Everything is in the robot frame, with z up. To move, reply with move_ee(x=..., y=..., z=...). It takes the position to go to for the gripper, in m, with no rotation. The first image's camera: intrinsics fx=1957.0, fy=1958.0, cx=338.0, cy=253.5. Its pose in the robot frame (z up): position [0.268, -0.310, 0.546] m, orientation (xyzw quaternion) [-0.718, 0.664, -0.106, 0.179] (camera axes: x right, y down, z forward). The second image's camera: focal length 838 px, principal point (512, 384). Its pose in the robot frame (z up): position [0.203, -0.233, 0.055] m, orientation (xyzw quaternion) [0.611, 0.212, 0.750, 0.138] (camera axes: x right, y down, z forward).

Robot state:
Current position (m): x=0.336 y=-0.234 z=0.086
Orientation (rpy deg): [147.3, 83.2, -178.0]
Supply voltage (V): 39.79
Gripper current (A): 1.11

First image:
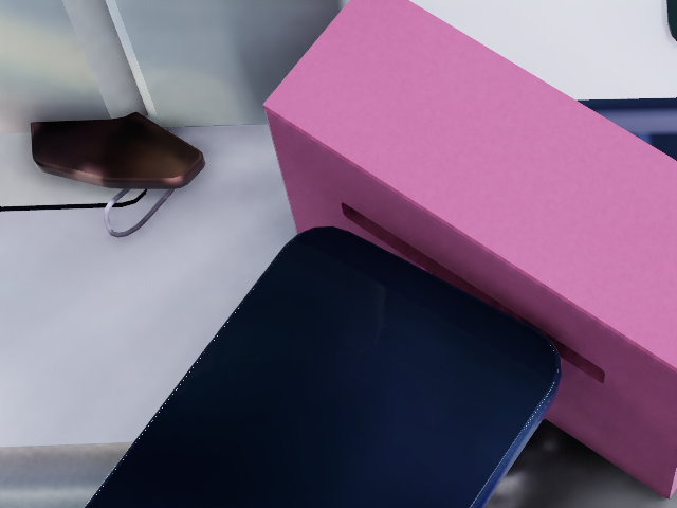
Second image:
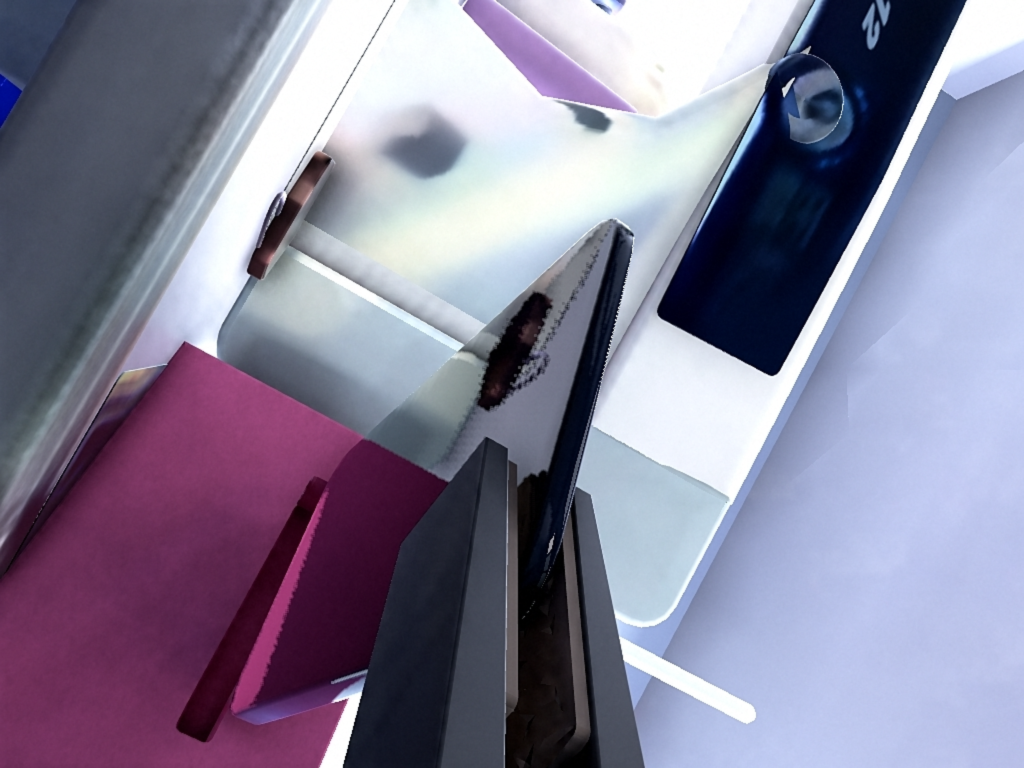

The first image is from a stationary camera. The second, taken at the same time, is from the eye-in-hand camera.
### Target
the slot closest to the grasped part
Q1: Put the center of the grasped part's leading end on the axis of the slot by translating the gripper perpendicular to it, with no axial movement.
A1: move_ee(x=0.333, y=-0.239, z=0.080)
